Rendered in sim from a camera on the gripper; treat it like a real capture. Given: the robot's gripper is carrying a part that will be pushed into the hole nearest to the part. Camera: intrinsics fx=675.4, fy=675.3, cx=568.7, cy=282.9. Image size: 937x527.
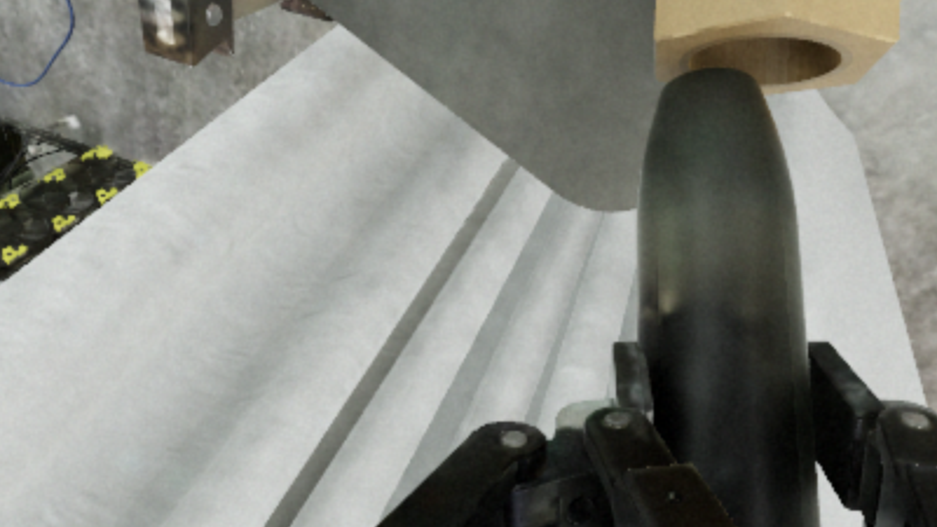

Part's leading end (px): (708, 88)
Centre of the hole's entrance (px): (762, 64)
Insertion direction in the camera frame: [0.06, -1.00, 0.00]
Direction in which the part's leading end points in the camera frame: [0.00, -0.98, 0.21]
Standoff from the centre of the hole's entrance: 5.2 mm
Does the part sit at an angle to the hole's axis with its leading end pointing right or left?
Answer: Left
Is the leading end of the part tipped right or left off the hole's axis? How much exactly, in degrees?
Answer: 6° left
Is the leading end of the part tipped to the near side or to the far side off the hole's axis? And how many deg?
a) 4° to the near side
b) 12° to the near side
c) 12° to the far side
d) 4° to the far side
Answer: c
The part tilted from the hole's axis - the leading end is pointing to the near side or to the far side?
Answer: Far side
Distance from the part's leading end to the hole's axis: 13.3 mm
